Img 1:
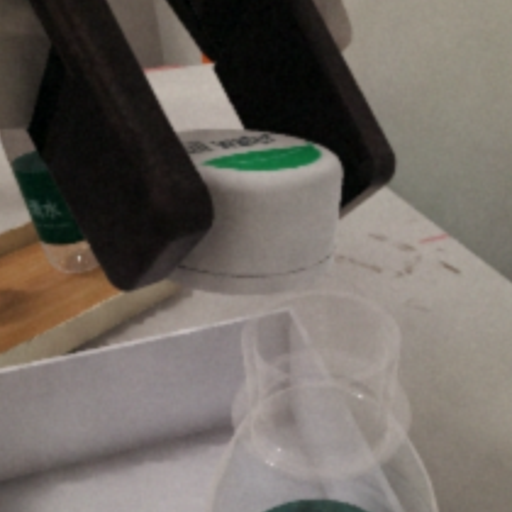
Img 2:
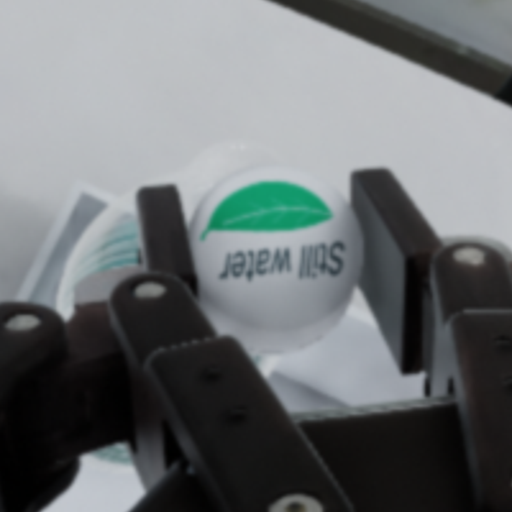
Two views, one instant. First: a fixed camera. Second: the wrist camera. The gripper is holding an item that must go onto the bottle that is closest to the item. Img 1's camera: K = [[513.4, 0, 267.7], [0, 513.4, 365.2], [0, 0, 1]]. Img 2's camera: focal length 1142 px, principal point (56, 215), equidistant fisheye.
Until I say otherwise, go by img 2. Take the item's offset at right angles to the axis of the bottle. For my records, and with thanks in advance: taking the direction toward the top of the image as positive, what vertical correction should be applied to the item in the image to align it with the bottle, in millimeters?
+18 mm

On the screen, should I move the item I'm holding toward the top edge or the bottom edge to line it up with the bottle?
top

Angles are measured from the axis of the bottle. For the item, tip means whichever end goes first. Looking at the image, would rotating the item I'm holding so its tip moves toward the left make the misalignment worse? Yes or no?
No

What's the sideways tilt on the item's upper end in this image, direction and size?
Left, 10°

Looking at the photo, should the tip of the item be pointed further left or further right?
It should be pointed further left.

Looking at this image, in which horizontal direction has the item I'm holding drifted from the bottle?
To the right.

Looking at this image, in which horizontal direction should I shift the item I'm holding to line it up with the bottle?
To the left.
